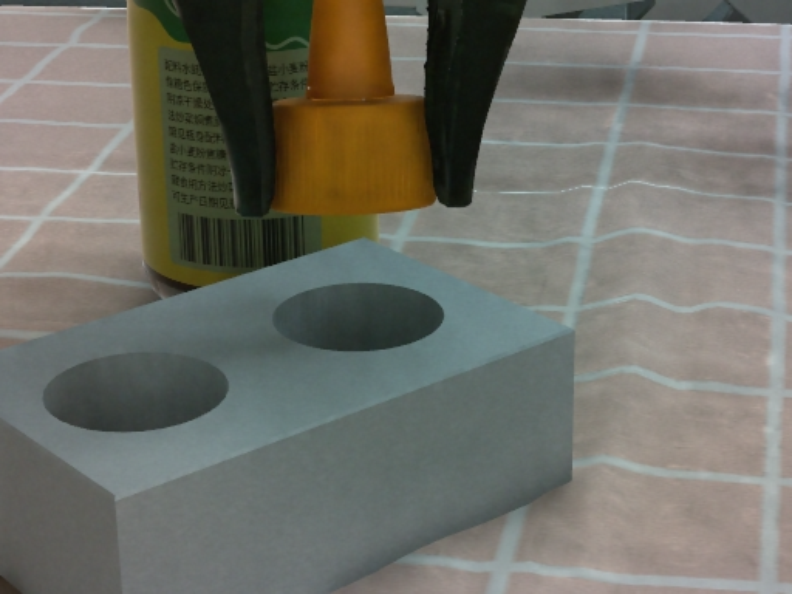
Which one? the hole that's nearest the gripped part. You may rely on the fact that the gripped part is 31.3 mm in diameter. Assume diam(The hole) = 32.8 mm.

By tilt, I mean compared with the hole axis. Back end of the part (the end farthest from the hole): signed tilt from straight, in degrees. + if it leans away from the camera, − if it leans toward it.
14°

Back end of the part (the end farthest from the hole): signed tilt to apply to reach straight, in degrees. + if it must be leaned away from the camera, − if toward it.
-14°

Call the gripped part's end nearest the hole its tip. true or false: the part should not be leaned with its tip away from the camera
false
